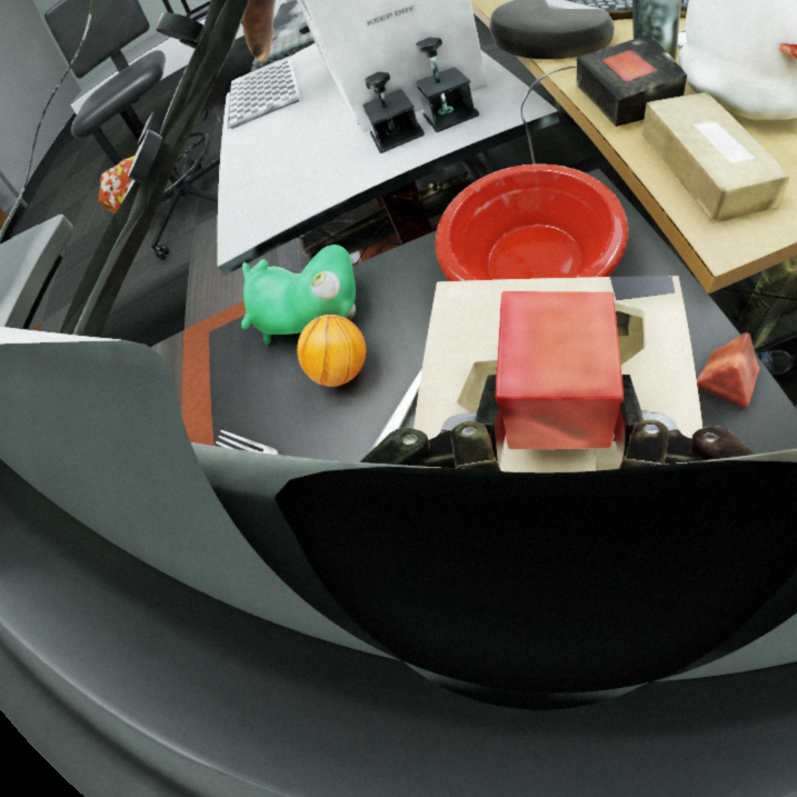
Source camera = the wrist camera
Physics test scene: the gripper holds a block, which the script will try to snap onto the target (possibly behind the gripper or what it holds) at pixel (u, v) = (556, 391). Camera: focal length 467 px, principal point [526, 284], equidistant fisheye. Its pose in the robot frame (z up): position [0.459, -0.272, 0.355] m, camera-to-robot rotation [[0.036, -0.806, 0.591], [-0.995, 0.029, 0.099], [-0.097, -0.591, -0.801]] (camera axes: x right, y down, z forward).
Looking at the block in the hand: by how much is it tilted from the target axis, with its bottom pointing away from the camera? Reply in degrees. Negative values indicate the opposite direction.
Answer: -1

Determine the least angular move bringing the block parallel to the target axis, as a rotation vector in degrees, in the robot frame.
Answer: [0, -1, 0]

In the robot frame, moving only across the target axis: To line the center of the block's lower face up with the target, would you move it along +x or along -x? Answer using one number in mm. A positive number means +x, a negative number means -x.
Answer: 11.1

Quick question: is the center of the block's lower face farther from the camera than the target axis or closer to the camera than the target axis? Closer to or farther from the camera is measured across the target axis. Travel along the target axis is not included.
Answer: Closer

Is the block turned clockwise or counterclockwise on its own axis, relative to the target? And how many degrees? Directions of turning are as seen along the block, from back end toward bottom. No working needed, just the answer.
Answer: 1° counterclockwise

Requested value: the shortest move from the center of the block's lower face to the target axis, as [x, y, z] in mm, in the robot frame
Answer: [11.1, 1.8, 0.0]
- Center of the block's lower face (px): [558, 401]
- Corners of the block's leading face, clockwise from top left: [511, 357], [605, 353], [611, 448], [507, 450]
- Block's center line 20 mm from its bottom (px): [557, 382]
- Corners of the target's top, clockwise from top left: [436, 281], [678, 274], [713, 526], [399, 525]
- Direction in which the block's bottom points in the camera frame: [0.09, 0.61, 0.79]
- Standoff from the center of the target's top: 14.6 mm
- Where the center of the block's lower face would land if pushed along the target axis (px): [560, 412]
